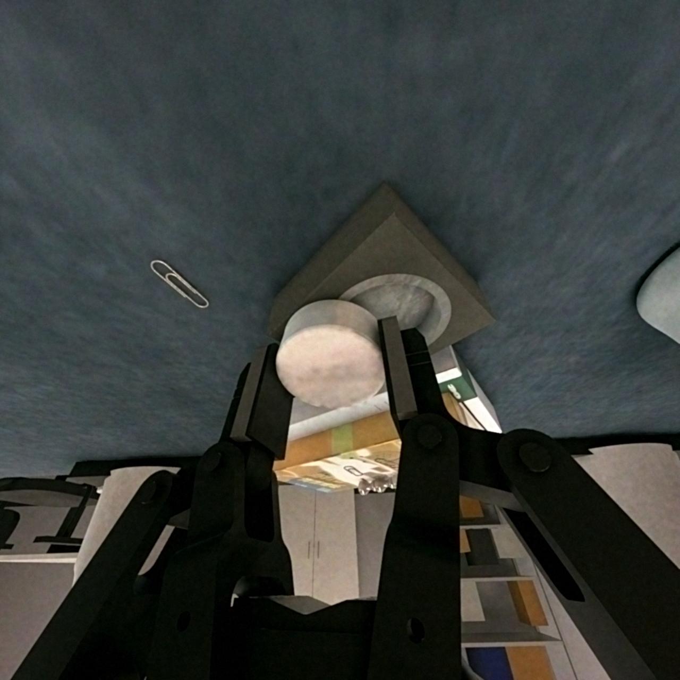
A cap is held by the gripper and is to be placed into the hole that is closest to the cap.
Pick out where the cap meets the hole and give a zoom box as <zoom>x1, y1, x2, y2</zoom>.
<zoom>190, 160, 530, 500</zoom>
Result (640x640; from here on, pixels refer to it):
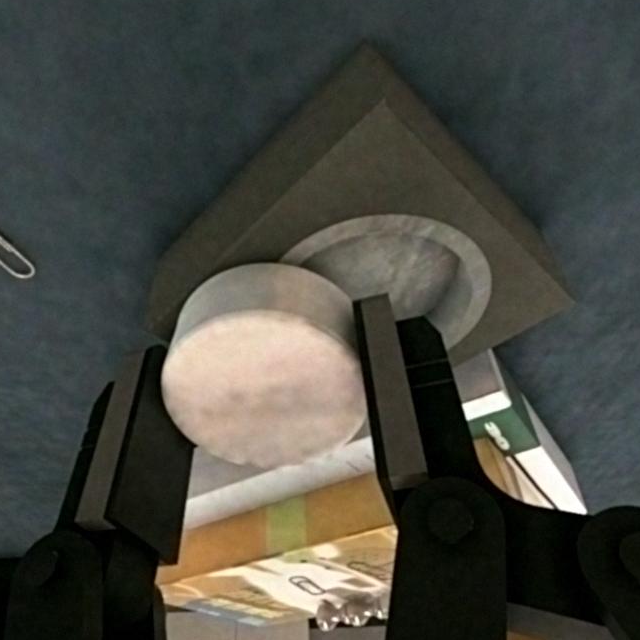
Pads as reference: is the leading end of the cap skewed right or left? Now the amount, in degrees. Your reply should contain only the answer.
Left, 1 deg
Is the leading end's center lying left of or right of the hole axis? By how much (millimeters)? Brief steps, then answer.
Leading end at (271, 346), hole at (372, 309)
Gap along the axis ≈ 5.8 mm
Pushed straight in, it lands at (271, 326)
Its miss has a component of 102.6 px left
Scale that way ≈ 4.59 px/mm
Offset = 102.6 / 4.59 = 22.4 mm
=> Left, 22.4 mm
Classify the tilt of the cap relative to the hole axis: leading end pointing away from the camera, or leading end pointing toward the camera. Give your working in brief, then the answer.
If it were straight, the cap would be seen about 51° from end-on
It's seen about 38° from end-on
Its rear end leans 51 - 38 = 13° toward the camera, so its leading end points away from the camera
=> Away
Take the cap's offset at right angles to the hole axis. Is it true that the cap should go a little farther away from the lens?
No
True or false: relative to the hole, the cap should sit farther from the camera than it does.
False
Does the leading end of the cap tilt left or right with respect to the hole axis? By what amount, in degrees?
Right, 3 deg
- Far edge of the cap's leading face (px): (282, 414)
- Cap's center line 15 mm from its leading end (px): (265, 394)
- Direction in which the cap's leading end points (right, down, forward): [0.05, -0.60, 0.80]
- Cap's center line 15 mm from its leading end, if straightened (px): (272, 405)
